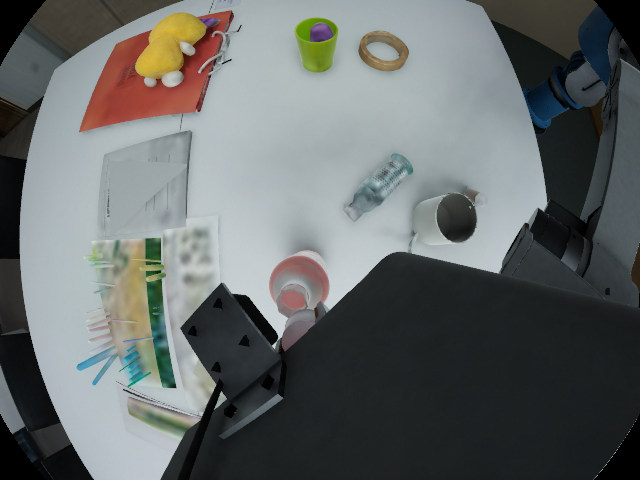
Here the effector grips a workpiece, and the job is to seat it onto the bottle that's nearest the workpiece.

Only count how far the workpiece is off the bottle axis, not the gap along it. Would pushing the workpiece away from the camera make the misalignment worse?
Yes
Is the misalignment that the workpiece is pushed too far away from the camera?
Yes
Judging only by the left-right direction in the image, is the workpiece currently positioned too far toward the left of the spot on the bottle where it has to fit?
No
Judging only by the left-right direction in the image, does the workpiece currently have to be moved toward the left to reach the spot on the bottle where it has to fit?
Yes
